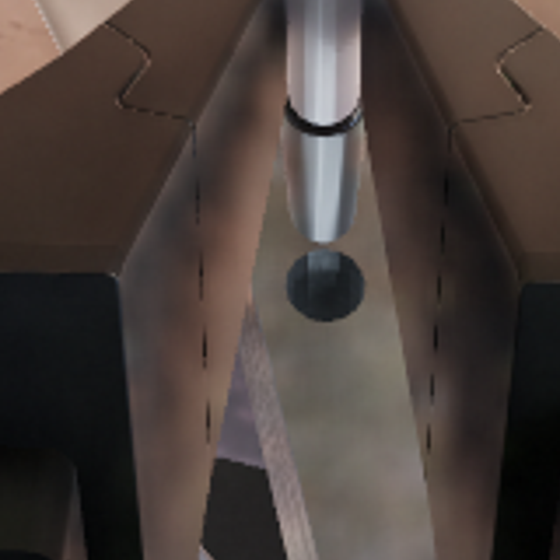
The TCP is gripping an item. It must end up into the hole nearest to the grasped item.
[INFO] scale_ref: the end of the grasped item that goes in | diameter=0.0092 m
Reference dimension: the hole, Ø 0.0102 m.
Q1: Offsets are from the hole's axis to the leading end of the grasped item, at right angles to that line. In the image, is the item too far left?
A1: Yes
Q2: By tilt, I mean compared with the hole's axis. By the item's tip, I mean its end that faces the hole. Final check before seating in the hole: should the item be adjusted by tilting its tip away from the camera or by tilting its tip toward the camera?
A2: It should be adjusted by tilting its tip 13° toward the camera.
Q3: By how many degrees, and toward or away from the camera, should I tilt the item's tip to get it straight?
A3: 13 degrees, toward the camera.
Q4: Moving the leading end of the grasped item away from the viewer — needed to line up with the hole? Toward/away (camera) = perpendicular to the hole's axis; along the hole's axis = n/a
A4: no
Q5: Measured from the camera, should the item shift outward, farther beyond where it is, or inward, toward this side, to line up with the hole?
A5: Inward
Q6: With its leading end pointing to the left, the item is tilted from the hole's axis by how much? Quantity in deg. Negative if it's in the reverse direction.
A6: 0
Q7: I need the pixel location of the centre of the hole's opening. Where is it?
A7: [325, 285]
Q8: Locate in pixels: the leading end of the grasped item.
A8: [322, 213]
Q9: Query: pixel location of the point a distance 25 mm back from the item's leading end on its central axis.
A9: [323, 149]
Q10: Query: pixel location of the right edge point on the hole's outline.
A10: [365, 287]
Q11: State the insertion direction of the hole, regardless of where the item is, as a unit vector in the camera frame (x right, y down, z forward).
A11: [0.01, 0.62, 0.78]
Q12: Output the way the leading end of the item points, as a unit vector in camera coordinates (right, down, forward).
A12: [0.03, 0.44, 0.90]
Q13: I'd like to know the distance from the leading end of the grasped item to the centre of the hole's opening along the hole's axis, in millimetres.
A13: 8.3
